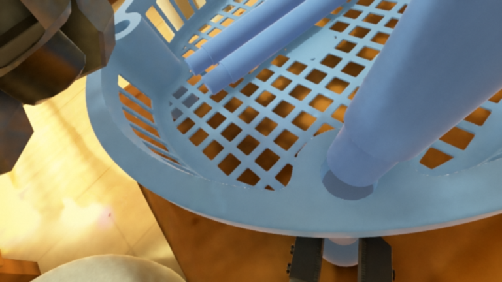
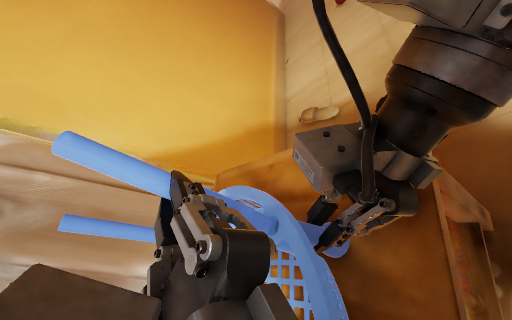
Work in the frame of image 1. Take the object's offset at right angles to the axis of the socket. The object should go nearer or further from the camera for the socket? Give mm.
Nearer, 3 mm.
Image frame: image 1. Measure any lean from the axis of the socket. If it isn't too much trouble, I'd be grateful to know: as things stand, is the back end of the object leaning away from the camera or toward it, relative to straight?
Away
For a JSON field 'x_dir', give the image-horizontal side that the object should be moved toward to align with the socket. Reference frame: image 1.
left
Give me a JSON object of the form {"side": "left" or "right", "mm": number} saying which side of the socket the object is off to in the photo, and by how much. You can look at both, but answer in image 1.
{"side": "right", "mm": 1}
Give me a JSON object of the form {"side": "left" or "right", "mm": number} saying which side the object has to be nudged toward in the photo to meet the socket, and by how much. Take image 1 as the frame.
{"side": "left", "mm": 1}
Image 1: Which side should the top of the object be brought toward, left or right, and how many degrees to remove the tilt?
Left, 18°
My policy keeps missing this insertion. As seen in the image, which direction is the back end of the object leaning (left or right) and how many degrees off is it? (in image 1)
Right, 18 degrees
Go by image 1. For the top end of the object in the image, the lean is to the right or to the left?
right
